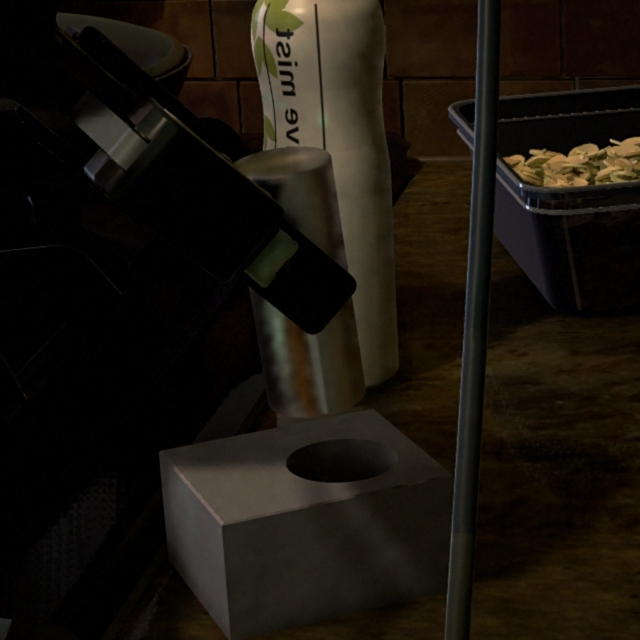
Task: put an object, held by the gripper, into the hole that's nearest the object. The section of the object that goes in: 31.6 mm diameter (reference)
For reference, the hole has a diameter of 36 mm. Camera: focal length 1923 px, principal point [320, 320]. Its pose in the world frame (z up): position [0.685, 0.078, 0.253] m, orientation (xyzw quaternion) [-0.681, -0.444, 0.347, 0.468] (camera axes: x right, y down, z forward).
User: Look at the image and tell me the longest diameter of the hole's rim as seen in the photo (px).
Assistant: 112 px
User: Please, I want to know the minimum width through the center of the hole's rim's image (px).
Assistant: 44 px
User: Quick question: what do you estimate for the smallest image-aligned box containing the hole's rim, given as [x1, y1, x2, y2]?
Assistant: [285, 438, 397, 482]
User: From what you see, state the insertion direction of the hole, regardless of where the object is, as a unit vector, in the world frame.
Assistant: [0.00, 0.00, -1.00]
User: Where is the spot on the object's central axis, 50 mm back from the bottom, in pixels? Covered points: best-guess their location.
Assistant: [296, 250]
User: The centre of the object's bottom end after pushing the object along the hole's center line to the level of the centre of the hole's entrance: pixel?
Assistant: [321, 458]
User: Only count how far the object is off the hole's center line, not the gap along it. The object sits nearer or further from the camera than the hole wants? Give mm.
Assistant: Further, 2 mm.
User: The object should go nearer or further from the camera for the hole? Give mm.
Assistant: Nearer, 2 mm.
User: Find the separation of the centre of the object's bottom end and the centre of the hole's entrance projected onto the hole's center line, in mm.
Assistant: 21 mm
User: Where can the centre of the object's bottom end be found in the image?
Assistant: [317, 397]
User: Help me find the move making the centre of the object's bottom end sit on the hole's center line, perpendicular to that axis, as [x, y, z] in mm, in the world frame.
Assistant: [4.2, 5.5, 0.0]
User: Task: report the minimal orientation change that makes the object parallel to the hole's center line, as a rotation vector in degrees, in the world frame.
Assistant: [-5, -1, 0]
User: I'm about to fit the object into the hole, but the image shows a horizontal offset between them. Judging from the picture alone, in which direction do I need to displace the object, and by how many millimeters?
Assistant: Right, 7 mm.
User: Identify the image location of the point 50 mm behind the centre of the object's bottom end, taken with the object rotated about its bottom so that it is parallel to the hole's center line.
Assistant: [308, 247]
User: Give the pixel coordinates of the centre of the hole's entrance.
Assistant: [341, 460]
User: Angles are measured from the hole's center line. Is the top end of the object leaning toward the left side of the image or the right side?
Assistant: Left side
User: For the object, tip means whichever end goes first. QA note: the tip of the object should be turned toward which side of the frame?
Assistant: Left
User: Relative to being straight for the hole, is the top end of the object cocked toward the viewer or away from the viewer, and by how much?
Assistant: Toward the viewer, 2°
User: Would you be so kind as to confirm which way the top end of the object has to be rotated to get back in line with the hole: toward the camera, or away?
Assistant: Away
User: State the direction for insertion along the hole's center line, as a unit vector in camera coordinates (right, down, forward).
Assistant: [0.06, 0.95, 0.32]
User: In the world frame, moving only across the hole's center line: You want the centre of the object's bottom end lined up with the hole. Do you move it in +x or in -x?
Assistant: +x
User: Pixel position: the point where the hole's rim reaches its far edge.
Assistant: [340, 438]
